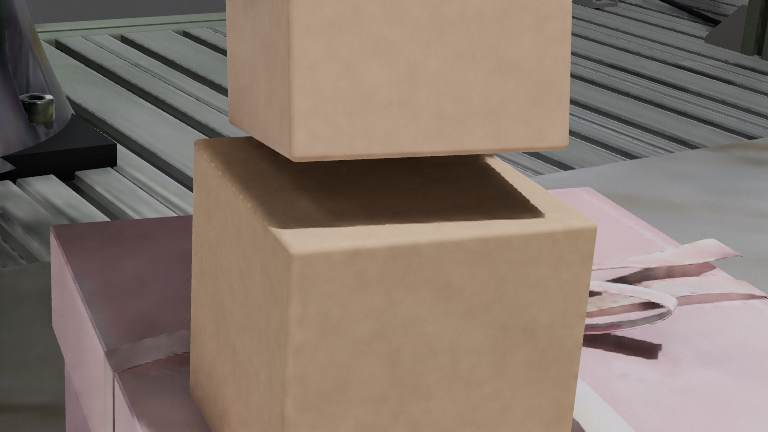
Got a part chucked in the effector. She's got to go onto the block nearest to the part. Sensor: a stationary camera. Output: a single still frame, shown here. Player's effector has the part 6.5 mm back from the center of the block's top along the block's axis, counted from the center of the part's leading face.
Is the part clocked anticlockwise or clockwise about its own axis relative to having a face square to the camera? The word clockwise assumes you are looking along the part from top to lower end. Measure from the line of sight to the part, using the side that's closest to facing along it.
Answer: anticlockwise

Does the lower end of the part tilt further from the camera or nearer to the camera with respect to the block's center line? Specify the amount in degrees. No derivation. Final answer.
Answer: nearer, 9 degrees

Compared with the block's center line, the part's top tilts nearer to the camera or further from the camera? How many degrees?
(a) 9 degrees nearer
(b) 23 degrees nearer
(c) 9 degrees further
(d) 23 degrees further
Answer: c

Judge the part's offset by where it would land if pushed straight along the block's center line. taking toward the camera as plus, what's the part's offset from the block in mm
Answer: -0.8 mm

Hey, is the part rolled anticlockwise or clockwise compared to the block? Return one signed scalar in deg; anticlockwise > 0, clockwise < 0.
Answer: -6

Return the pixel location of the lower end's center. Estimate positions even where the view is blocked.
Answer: (385, 136)

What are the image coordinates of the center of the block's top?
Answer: (383, 177)

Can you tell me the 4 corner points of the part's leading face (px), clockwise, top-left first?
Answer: (227, 124), (456, 116), (570, 151), (291, 163)

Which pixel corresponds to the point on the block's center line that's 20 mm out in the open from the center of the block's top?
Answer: (392, 54)

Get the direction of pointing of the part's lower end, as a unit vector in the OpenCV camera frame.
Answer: [0.00, 0.98, 0.18]

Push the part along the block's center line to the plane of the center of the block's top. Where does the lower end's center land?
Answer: (382, 175)

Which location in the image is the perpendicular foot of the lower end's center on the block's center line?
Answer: (386, 138)

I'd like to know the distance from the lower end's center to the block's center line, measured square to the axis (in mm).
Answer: 0.8 mm
